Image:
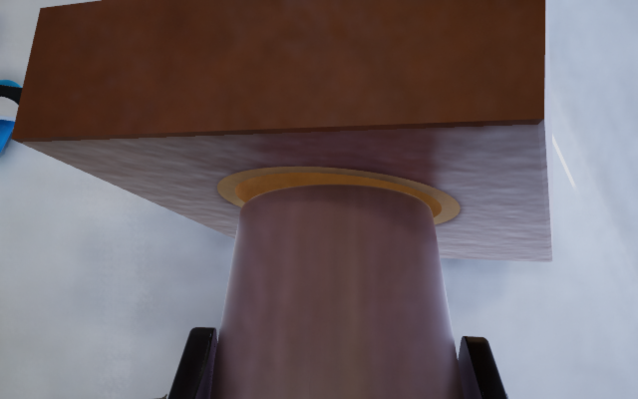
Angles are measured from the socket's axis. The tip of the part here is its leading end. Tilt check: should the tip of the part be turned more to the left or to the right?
right
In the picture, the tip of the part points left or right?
left
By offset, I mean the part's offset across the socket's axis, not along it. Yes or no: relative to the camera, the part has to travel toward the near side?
No
